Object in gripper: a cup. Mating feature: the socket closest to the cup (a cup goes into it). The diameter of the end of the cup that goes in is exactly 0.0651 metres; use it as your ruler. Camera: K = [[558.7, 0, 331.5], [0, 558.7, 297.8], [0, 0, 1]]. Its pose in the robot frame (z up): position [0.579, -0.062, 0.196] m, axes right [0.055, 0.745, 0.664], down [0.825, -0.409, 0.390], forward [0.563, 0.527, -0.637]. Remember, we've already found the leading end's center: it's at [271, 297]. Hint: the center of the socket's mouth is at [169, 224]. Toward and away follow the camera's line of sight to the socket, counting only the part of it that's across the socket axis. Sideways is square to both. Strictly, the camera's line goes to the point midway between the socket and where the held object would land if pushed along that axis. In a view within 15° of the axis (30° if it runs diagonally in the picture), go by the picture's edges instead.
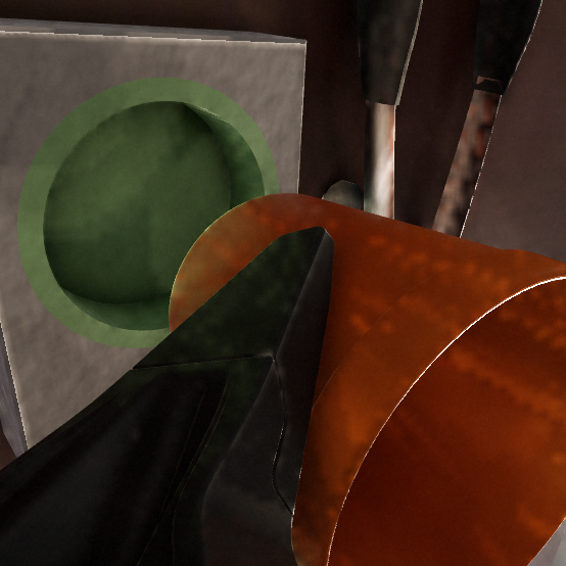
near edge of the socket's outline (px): [65, 156]
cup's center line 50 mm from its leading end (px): [381, 382]
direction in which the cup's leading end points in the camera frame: [-0.56, -0.37, 0.74]
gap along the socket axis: 33 mm
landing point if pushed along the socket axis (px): [210, 257]
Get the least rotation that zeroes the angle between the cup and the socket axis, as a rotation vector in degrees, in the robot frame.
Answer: [-7, 4, 0]
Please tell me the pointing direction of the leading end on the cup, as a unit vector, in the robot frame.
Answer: [0.07, 0.12, -0.99]
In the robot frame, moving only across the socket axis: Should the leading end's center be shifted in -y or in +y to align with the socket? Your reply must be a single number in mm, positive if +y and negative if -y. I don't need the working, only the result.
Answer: -11
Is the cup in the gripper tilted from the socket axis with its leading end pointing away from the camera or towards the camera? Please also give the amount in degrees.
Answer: away, 8°
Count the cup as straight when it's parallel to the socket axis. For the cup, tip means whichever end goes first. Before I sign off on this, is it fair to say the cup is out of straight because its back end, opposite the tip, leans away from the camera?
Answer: No
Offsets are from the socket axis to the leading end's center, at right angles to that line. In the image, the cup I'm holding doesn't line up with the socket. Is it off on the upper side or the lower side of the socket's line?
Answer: lower
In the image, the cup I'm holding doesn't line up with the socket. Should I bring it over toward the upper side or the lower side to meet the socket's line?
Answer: upper
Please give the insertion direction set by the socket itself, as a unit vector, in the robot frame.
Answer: [0.00, 0.00, -1.00]
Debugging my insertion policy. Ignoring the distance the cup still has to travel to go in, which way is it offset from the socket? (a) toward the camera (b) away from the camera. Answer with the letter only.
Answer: b
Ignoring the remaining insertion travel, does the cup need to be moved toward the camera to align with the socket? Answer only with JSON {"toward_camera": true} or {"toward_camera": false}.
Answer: {"toward_camera": true}
